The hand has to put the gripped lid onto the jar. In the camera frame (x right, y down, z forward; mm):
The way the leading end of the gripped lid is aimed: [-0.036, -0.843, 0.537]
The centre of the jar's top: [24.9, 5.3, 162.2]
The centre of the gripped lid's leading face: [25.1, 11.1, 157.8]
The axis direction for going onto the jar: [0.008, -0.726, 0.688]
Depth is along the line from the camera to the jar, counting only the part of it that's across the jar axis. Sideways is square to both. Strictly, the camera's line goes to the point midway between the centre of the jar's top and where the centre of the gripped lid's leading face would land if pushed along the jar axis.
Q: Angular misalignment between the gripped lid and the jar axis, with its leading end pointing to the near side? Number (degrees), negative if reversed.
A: 11

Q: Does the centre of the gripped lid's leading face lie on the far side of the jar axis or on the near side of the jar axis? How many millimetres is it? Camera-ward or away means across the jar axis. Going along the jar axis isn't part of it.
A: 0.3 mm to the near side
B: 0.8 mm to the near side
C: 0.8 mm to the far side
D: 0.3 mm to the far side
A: C

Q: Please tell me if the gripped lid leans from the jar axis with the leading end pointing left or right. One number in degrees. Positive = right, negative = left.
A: 0
